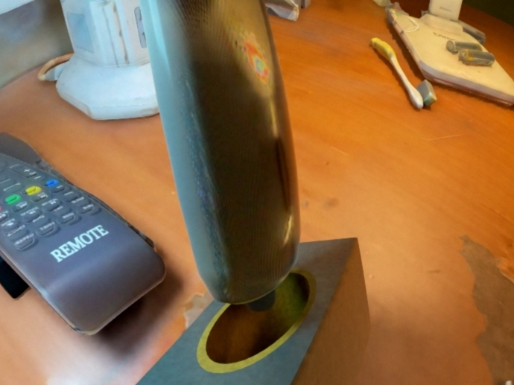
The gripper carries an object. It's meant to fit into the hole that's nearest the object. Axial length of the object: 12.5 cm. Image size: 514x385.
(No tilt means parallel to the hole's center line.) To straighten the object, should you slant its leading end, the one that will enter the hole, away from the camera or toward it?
toward
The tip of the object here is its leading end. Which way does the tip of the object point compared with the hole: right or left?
Left
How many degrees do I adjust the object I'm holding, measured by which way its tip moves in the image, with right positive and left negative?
9°
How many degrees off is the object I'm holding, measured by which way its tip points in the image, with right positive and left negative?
-9°
